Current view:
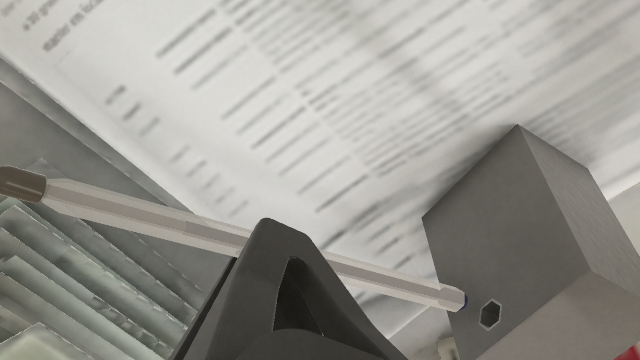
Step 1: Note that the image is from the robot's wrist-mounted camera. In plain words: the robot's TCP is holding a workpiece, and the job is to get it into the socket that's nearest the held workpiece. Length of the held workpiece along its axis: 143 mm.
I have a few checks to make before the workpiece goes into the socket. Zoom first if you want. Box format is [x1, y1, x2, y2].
[390, 210, 540, 360]
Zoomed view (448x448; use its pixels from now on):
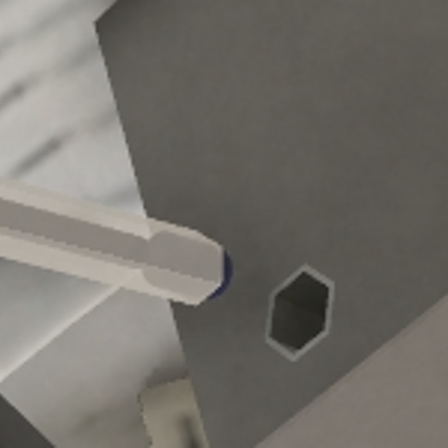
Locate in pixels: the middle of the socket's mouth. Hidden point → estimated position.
x=299, y=312
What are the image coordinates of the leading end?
x=212, y=272
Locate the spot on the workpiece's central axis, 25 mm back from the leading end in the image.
x=42, y=227
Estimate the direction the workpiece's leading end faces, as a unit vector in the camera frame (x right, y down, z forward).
[0.78, 0.27, 0.57]
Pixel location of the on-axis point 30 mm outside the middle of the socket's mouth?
x=77, y=208
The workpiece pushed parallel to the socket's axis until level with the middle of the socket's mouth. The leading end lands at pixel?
x=255, y=292
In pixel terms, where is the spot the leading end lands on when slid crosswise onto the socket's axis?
x=255, y=291
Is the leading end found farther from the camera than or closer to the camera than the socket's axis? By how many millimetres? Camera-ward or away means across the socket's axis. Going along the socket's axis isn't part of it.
farther, 7.5 mm
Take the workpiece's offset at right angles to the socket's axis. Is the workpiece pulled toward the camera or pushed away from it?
pushed
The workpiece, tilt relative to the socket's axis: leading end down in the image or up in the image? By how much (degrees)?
up, 7 degrees
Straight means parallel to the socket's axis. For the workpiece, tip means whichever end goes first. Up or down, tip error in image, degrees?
Up 7°
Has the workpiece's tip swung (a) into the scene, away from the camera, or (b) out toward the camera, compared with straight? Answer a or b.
a
